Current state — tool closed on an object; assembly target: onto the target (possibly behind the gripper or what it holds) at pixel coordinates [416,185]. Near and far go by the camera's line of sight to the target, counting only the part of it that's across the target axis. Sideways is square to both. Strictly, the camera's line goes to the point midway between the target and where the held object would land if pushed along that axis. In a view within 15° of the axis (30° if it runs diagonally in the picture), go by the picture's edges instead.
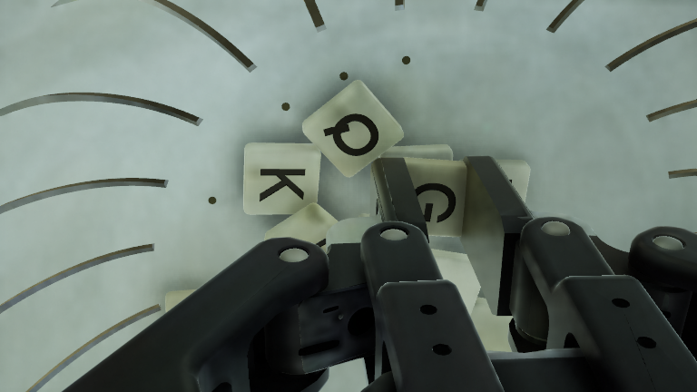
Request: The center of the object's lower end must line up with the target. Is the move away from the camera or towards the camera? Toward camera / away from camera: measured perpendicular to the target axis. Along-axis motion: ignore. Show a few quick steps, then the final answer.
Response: Leading end at (429, 193), target at (416, 185)
Gap along the axis ≈ 10.5 mm
Pushed straight on, it lands at (421, 176)
Its miss has a component of 6.3 px towards the camera
Scale that way ≈ 3.49 px/mm
Offset = 6.3 / 3.49 = 1.8 mm
Answer: away
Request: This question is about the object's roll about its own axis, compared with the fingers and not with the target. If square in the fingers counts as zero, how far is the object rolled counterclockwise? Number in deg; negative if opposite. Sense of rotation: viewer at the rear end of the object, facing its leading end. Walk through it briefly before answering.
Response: Across its leading end, its midline runs from (391, 191) to (466, 196)
Square in the fingers, that would run from (390, 194) to (467, 193)
So it's rolled about 5° clockwise
Answer: -5
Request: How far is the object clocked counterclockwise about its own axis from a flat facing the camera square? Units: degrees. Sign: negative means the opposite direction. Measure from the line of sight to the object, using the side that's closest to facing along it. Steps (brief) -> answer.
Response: Across its leading end, its midline runs from (391, 191) to (466, 196)
Square to the camera, that would run from (393, 208) to (465, 179)
So it's rolled about 28° clockwise
Answer: -28
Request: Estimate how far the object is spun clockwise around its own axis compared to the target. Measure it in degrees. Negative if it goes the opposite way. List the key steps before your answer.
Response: Across its leading end, its midline runs from (391, 191) to (466, 196)
Matched to the target, that would run from (390, 195) to (467, 192)
So it's rolled about 7° clockwise
Answer: 7
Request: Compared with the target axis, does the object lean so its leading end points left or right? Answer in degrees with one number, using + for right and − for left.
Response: 1
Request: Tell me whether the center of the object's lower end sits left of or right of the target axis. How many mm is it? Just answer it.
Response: right, 2.1 mm
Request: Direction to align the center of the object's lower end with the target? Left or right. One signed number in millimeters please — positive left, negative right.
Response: 2.1
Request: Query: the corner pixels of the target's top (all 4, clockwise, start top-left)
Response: (380, 152), (454, 149), (451, 216), (379, 220)
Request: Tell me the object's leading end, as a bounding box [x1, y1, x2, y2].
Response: [386, 155, 473, 229]
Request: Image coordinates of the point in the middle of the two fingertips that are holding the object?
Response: (429, 193)
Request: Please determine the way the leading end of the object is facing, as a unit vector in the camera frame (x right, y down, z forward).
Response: [-0.07, -0.44, 0.90]
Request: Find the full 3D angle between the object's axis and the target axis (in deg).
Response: 1 degree
